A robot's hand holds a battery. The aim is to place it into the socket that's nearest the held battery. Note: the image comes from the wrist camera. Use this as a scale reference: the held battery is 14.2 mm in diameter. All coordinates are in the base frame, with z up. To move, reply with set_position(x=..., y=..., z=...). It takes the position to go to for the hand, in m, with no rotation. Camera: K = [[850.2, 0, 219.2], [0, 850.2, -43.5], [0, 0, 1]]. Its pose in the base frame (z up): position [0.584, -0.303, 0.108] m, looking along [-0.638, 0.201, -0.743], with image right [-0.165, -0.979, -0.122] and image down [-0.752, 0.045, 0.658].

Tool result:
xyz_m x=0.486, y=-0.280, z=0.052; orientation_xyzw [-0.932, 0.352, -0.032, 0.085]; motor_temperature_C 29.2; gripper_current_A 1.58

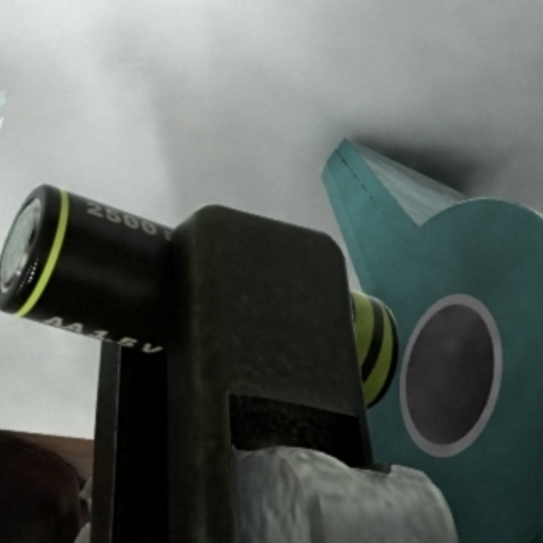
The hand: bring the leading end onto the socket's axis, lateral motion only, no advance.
set_position(x=0.486, y=-0.280, z=0.050)
